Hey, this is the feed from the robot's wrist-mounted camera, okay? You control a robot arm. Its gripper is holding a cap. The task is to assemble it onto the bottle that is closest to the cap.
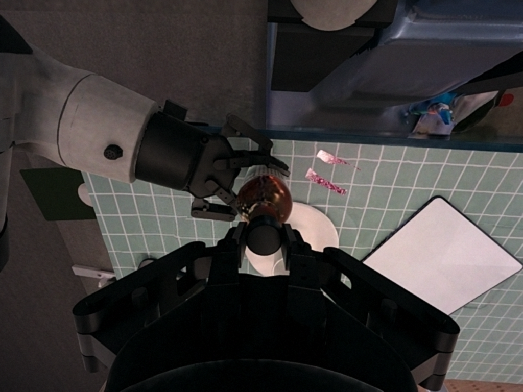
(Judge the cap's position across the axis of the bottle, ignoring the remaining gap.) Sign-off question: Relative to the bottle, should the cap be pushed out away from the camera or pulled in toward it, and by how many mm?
In toward the camera, 4.9 mm

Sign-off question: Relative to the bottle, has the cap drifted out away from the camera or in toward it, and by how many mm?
Out away from the camera, 4.9 mm
